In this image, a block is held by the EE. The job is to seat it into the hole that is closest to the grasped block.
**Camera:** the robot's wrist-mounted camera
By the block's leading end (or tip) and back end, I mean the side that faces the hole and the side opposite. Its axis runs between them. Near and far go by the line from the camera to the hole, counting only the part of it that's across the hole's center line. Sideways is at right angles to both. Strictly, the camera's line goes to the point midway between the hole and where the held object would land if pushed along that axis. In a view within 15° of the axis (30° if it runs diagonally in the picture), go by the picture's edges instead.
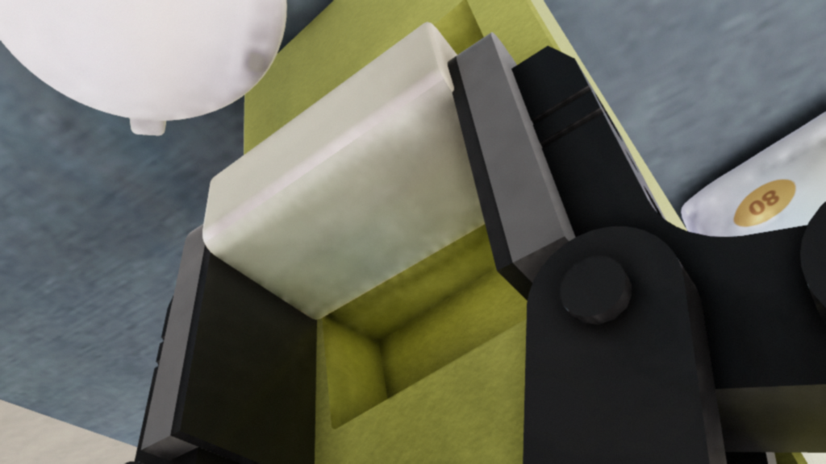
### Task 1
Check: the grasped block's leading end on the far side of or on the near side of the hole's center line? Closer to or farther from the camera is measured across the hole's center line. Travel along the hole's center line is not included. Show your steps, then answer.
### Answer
Leading end at (417, 230), hole at (435, 299)
Gap along the axis ≈ 3.3 mm
Pushed straight in, it lands at (430, 239)
Its miss has a component of 36.7 px to the far side
Scale that way ≈ 4.35 px/mm
Offset = 36.7 / 4.35 = 8.4 mm
Answer: far side

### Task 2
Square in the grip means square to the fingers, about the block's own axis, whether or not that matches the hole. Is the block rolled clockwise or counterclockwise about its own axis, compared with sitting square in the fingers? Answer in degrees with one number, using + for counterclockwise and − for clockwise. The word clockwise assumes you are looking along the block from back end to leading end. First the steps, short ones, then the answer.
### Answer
Across its leading end, its midline runs from (320, 288) to (529, 163)
Square in the fingers, that would run from (320, 285) to (530, 166)
So it's rolled about 2° counterclockwise
Answer: 2

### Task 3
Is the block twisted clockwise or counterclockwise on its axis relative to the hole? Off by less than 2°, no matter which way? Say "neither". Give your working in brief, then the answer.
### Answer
Across its leading end, its midline runs from (320, 288) to (529, 163)
Matched to the hole, that would run from (320, 289) to (529, 162)
So it's rolled about 1° clockwise
Answer: neither

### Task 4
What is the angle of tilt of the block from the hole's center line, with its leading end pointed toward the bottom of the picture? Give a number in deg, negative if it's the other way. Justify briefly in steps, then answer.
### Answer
Leading end at (417, 230)
20 mm back along its center line: (334, 154)
If it were straight, that would be at (327, 166)
The difference has a component of 14.6 px toward the top of the picture
At about 7.19 px/mm, that's 14.6 / 7.19 = 2.0 mm
Its back end leans asin(2.0 / 20) = 6° that way, so its leading end points toward the bottom of the picture
Answer: 6

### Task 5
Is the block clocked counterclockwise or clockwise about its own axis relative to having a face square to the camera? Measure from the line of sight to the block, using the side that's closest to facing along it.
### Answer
clockwise

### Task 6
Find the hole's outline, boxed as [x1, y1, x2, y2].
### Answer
[321, 163, 595, 431]

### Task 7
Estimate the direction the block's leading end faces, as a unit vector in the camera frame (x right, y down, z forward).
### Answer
[0.58, 0.53, 0.62]

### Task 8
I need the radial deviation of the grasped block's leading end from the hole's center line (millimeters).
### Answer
11.3
